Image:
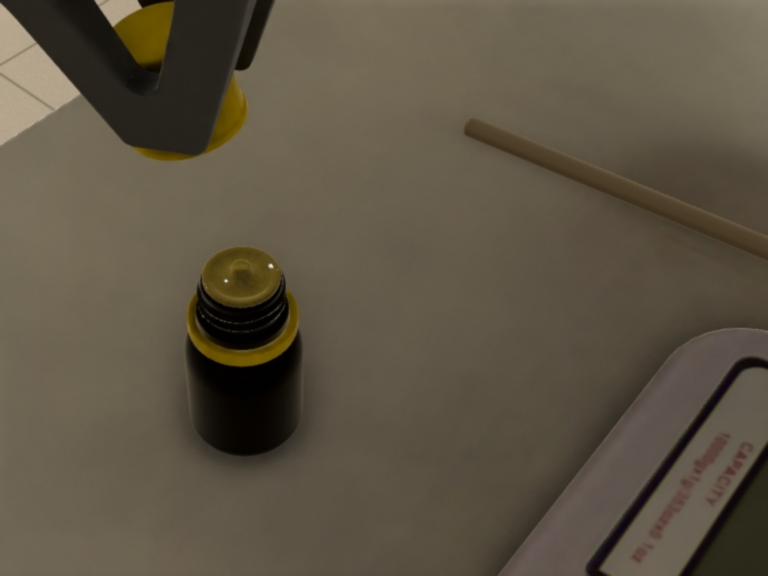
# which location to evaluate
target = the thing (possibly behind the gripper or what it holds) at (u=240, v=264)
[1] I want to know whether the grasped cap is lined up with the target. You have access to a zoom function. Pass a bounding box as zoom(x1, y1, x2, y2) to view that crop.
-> zoom(10, 0, 390, 380)
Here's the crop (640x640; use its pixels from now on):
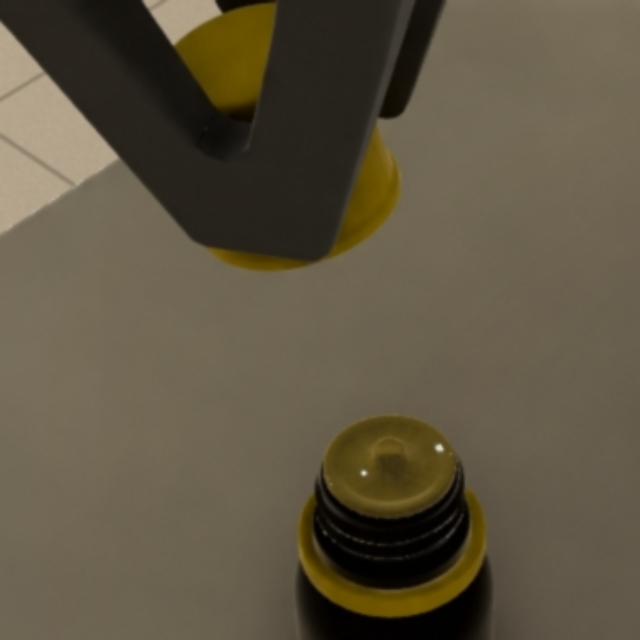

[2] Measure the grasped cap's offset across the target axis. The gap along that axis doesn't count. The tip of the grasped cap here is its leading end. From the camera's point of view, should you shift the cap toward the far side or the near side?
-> The near side

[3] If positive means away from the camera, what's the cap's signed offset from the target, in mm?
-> +1.4 mm

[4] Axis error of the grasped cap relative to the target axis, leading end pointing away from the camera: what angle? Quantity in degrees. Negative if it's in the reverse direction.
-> -5.9

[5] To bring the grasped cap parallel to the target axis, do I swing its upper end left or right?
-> right

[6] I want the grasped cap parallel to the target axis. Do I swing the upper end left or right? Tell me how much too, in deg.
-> 12.7° right
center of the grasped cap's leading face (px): (300,204)
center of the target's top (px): (388,446)
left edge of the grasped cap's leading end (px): (199,227)
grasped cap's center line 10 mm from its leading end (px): (273,126)
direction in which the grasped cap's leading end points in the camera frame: [0.18, 0.70, 0.69]
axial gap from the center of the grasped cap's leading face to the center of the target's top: 37.0 mm
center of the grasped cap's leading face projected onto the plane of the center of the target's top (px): (318,440)
